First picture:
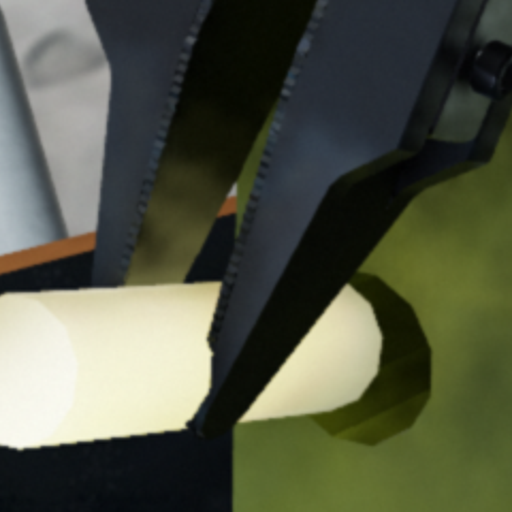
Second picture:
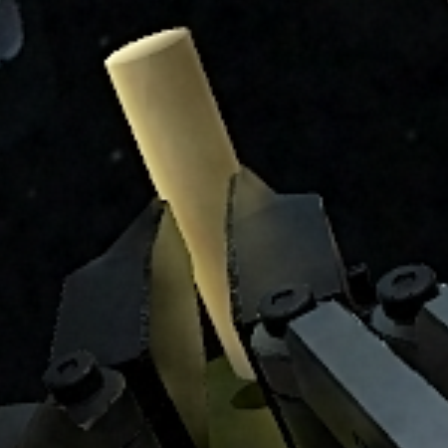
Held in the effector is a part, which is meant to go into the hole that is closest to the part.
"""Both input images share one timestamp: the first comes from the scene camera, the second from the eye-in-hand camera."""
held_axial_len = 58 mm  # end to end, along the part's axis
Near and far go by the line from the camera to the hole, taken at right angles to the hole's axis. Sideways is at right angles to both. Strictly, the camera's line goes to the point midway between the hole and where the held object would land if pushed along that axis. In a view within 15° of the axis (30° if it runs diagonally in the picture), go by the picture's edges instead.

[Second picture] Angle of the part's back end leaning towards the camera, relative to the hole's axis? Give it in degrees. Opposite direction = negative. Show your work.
If it were straight, the part would be seen about 74° from end-on
It's seen about 61° from end-on
Its back end leans 74 - 61 = 13° closer to the camera, so its leading end points farther from the camera
So: 13
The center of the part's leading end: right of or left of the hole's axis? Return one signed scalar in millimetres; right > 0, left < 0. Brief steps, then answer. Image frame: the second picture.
Leading end at (270, 355), hole at (281, 385)
Gap along the axis ≈ 6.8 mm
Pushed straight in, it lands at (283, 390)
Its miss has a component of 0.3 px right
Scale that way ≈ 5.68 px/mm
Offset = 0.3 / 5.68 = 0.1 mm
So: 0.1
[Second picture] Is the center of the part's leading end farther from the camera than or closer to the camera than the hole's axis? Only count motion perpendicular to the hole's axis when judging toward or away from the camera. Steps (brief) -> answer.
The second picture: leading end at (270, 355), hole at (281, 385)
The first picture: leading end at (322, 343), hole at (354, 357)
Let g be the gap along the axis, d the offset away from the second picture's camera, and s the offset to the right in the second picture
s ≈ 0.1 mm
In the second picture it looks 5.4 mm out along the axis: 0.95 g + 0.31 d = 5.4
In the first picture it looks -2.6 mm across the axis (down is positive): 0.78 d - 0.62 s = -2.6
Solving: g = 6.7 mm, d = -3.3 mm
So: Closer
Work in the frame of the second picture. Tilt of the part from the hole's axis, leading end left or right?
Right
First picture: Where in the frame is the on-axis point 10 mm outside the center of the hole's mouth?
(302, 381)
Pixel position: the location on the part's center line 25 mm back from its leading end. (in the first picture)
(199, 354)
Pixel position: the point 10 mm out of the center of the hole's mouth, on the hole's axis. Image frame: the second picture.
(262, 334)
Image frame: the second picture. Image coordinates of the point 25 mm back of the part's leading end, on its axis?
(219, 231)
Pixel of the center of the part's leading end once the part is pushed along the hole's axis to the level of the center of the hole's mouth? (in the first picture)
(357, 327)
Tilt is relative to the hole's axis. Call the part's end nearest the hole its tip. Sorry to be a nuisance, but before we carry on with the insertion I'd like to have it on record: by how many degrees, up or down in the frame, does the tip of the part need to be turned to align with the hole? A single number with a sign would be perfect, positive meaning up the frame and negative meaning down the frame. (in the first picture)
+9°
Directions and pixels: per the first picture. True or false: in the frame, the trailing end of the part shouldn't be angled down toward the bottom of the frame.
False
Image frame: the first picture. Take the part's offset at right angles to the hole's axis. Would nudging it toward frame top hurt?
Yes
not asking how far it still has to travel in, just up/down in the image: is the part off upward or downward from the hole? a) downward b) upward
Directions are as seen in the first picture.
b
